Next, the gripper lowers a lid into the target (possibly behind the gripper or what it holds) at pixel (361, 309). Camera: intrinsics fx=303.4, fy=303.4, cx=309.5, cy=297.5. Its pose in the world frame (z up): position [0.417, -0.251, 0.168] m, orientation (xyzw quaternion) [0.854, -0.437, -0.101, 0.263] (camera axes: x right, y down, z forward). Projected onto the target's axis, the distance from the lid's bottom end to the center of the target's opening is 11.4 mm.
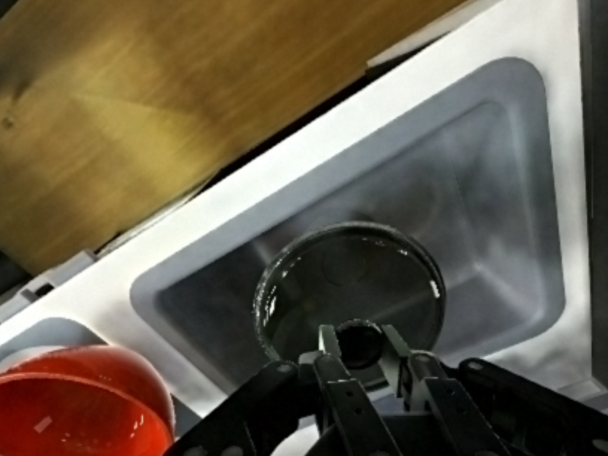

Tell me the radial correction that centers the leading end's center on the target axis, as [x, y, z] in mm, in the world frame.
[3.4, -10.6, 0.0]
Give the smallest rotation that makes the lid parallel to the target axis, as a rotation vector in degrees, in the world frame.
[5, -4, 0]
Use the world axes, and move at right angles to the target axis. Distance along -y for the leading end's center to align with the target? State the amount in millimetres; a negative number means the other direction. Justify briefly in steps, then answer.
Move right ≈ 8.8 mm, along [0.82, -0.57, 0.00]
Move to the far side ≈ 6.8 mm, along [-0.57, -0.82, 0.00]
y: 8.8 × -0.57 + 6.8 × -0.82 = -10.6 mm
Final answer: 10.6
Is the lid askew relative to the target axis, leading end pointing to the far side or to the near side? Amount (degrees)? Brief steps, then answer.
If it were straight, the lid would be seen about 37° from end-on
It's seen about 31° from end-on
Its tail end leans 37 - 31 = 6° to the near side, so its leading end points to the far side
Final answer: far side, 6°
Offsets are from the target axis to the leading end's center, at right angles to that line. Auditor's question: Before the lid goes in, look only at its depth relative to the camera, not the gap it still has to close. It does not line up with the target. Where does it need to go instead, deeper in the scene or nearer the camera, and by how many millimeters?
Deeper in the scene, 6.8 mm
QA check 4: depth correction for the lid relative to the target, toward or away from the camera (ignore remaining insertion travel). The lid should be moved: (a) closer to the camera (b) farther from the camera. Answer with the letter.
b
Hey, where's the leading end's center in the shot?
(349, 315)
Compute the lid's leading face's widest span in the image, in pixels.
192 px
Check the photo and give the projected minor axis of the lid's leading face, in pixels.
166 px
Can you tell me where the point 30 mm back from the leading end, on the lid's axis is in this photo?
(356, 342)
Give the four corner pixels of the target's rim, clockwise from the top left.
(148, 298), (510, 87), (545, 319), (282, 426)
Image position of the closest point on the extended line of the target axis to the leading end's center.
(364, 319)
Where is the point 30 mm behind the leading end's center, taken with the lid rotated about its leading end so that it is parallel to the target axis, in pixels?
(357, 347)
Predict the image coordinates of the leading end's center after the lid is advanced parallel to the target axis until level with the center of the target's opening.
(346, 305)
